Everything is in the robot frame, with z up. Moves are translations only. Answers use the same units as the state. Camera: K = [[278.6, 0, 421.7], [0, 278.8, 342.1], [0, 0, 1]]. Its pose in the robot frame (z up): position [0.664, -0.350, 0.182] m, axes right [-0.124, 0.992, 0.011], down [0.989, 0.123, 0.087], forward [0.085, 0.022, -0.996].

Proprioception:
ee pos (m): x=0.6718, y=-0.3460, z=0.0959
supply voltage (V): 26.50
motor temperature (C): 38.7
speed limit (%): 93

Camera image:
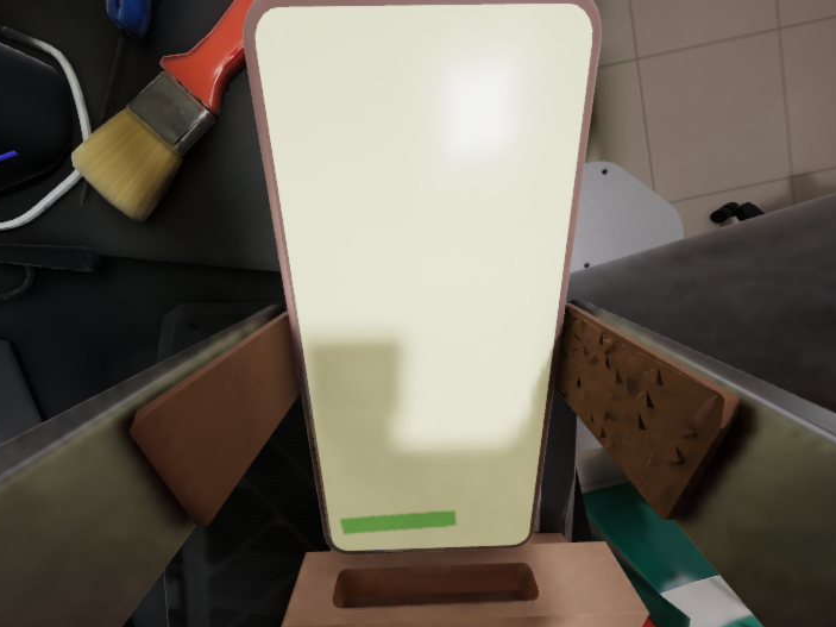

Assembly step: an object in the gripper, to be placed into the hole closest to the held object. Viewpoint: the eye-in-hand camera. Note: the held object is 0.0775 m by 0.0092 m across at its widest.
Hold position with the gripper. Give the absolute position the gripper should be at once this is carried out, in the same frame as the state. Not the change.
x=0.6718, y=-0.3460, z=0.0959
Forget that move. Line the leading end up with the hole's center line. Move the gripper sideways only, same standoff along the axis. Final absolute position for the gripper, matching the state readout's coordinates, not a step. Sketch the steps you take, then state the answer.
Now at x=0.6718, y=-0.3460, z=0.0959
Move by x=0.0004, y=0.0027, z=0.0024
x: 0.6718 + 0.0004 = 0.6722
y: -0.3460 + 0.0027 = -0.3433
z: 0.0959 + 0.0024 = 0.0983
Final answer: x=0.6722, y=-0.3433, z=0.0983
